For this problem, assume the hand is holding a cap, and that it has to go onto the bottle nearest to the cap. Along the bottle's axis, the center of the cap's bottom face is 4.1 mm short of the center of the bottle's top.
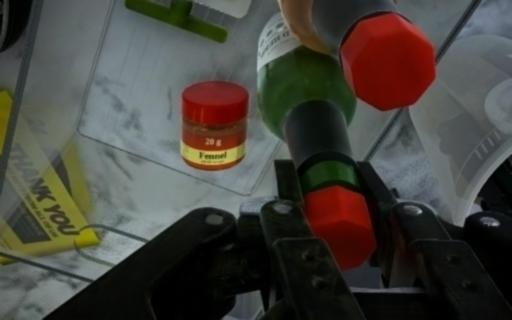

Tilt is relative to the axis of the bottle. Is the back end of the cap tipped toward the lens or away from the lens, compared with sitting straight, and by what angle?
Away from the lens, 5°
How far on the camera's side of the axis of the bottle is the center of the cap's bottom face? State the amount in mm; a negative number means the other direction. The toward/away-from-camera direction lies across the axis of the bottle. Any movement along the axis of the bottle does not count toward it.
-0.5
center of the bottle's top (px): [333, 204]
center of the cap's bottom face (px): [330, 214]
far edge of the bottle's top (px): [338, 227]
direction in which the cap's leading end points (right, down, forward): [-0.02, -0.59, 0.81]
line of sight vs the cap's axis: 44°
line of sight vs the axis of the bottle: 38°
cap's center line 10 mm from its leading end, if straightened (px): [335, 235]
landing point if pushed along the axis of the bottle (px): [329, 207]
